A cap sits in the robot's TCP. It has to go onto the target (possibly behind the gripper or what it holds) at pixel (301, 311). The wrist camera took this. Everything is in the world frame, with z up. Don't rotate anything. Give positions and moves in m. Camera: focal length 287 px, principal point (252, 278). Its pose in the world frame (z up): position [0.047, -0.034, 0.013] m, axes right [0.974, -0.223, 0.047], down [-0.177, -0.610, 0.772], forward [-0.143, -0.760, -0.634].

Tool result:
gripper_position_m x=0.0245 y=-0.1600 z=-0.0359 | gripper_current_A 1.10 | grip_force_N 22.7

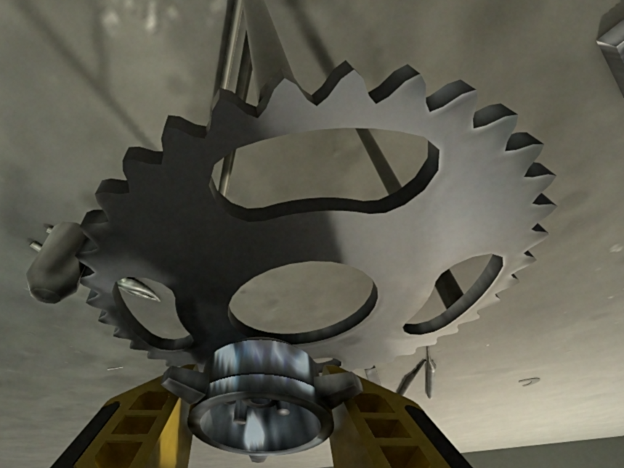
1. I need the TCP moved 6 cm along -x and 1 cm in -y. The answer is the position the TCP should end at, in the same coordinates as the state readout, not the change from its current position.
x=-0.0355 y=-0.1700 z=-0.0359
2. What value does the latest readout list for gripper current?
1.10 A
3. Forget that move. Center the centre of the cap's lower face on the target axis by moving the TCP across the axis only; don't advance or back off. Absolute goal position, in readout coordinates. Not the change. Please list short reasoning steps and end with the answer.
Now at x=0.0245 y=-0.1600 z=-0.0359
Move by x=0.0228 y=0.0294 z=0.0000
x: 0.0245 + 0.0228 = 0.0473
y: -0.1600 + 0.0294 = -0.1306
z: -0.0359 + 0.0000 = -0.0359
So: x=0.0473 y=-0.1306 z=-0.0359
